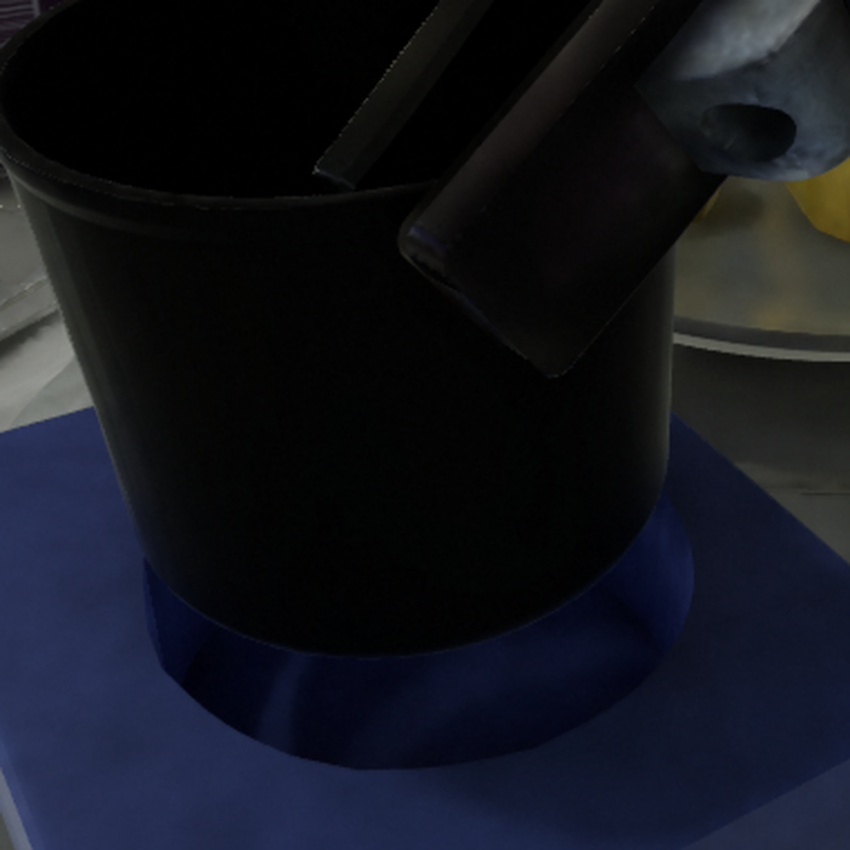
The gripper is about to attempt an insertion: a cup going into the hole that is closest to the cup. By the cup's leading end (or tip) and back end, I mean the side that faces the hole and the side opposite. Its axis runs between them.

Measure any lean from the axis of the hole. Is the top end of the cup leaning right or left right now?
Left
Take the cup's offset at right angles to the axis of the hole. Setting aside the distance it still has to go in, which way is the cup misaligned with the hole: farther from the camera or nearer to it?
Farther
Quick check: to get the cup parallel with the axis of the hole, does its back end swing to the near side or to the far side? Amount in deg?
far side, 1°
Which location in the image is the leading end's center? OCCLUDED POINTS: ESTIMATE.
(402, 482)
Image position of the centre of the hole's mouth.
(421, 556)
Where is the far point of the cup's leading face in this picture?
(397, 343)
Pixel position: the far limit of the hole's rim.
(413, 400)
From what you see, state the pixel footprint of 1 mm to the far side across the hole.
4.9
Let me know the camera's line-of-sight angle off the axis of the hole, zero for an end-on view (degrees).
49°
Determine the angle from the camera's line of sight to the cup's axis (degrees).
51°
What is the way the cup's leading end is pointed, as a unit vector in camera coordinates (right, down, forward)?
[0.01, 0.80, 0.60]
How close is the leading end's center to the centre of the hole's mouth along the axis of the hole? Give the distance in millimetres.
8.9 mm
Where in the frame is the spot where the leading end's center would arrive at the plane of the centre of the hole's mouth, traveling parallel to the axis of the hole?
(405, 532)
